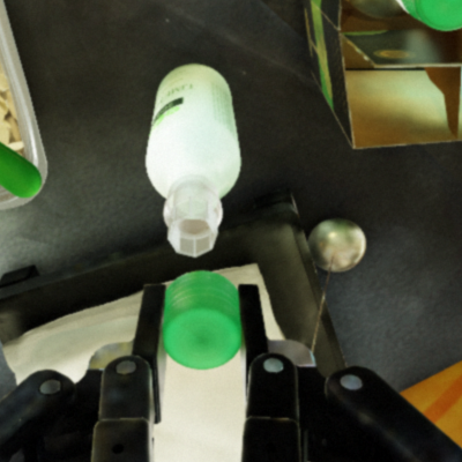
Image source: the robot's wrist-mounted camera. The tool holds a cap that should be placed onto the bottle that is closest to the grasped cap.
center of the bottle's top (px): (192,236)
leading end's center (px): (202,300)
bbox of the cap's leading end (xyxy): [164, 267, 240, 330]
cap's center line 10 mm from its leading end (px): (201,321)
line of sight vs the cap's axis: 39°
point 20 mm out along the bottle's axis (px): (192,266)
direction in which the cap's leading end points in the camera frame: [0.01, -0.33, 0.95]
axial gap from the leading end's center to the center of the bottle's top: 4.57 cm
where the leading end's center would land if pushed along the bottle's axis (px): (200,224)

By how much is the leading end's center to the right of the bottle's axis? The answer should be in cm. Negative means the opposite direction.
0.33

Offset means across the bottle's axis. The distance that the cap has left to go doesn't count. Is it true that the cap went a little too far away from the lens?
No

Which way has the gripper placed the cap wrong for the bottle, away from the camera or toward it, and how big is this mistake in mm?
Toward the camera, 5.5 mm.

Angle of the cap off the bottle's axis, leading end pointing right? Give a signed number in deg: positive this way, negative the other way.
1

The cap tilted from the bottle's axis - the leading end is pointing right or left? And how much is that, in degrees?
1° right
